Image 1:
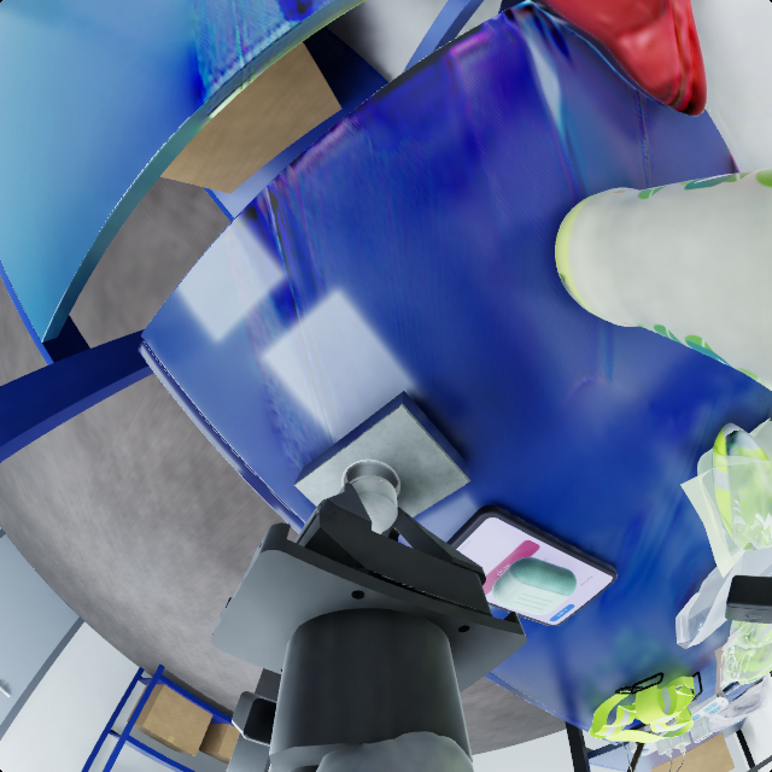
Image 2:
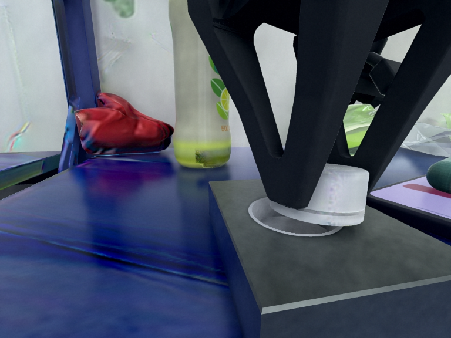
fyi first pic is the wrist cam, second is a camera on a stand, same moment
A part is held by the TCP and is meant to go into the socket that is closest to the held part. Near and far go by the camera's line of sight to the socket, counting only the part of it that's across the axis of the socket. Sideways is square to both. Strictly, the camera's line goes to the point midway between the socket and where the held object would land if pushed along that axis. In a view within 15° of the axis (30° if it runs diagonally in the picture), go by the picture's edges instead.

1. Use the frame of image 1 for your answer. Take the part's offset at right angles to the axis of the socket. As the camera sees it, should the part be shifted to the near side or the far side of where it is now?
the near side
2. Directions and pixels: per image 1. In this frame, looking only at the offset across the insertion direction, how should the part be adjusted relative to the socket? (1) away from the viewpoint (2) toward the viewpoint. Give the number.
2
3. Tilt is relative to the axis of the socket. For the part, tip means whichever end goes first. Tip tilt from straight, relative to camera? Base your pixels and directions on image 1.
2° away from the camera.
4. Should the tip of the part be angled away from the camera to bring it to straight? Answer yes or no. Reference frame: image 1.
no
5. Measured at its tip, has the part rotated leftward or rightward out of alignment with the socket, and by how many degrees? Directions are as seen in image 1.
Leftward, 7°
